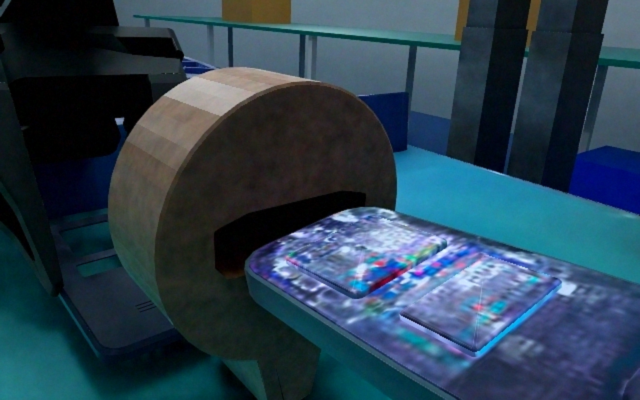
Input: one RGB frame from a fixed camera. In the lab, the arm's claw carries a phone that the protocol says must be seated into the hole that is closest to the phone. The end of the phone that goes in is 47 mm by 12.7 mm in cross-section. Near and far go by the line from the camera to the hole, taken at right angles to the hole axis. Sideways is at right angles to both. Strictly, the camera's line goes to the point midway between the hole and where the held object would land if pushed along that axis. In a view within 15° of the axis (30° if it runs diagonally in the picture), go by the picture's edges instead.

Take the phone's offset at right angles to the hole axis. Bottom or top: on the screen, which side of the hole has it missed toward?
bottom
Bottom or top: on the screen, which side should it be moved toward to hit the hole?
top
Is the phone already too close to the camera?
No
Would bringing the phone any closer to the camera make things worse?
No
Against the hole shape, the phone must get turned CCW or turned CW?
CW
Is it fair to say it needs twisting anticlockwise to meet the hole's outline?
No
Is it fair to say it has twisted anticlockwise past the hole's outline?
Yes
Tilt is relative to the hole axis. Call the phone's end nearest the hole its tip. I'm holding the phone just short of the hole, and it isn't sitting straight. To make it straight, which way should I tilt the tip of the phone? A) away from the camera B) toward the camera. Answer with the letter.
B
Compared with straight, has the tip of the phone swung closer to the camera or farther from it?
farther
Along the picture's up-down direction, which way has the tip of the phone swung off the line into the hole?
Downward
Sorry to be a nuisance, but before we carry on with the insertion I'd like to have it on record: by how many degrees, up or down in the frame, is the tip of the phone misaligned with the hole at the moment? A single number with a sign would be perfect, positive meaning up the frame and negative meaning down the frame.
-4.2°
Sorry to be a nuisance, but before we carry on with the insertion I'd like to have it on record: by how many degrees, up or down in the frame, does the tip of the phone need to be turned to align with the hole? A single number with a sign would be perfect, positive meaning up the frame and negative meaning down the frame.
+4.2°
